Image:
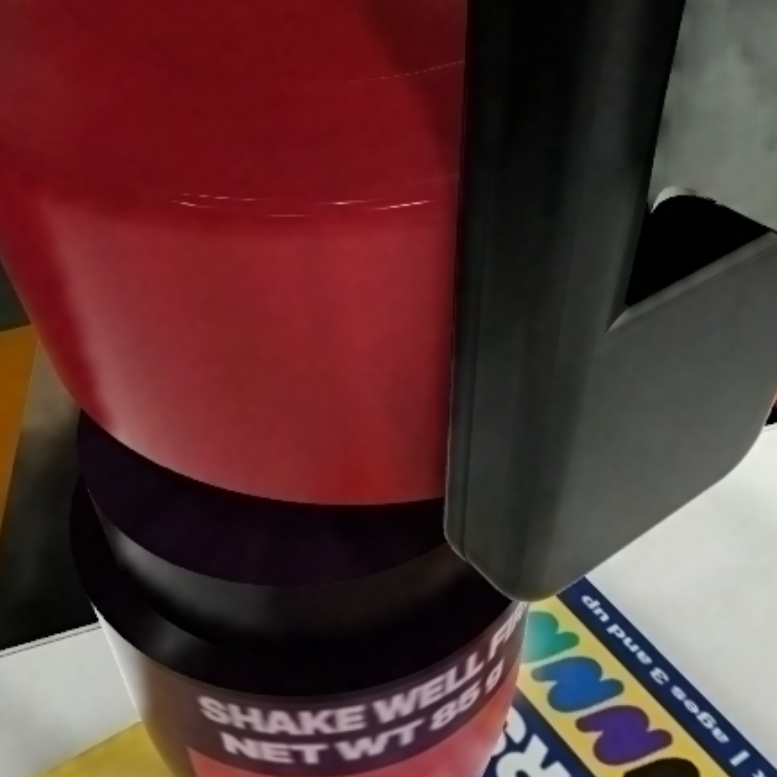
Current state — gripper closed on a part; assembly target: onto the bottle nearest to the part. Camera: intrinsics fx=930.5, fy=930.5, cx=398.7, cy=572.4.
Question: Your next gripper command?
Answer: Tilt the part's back end 4 degrees right and 3 degrees away from the camera, pivoting on its leading end. Move the part 7.1 mm left and 5.9 mm away from the camera. Then push it straight on.
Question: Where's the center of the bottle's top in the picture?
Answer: (301, 409)
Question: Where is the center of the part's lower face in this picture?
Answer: (376, 240)
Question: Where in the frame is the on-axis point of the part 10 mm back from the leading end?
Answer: (364, 109)
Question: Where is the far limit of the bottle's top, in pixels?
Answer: (297, 274)
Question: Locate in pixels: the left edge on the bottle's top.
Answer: (75, 421)
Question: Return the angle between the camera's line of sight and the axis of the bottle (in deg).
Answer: 47
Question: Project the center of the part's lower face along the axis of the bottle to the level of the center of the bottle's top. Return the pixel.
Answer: (380, 448)
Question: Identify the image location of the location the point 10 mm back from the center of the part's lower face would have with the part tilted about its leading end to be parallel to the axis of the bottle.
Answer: (374, 104)
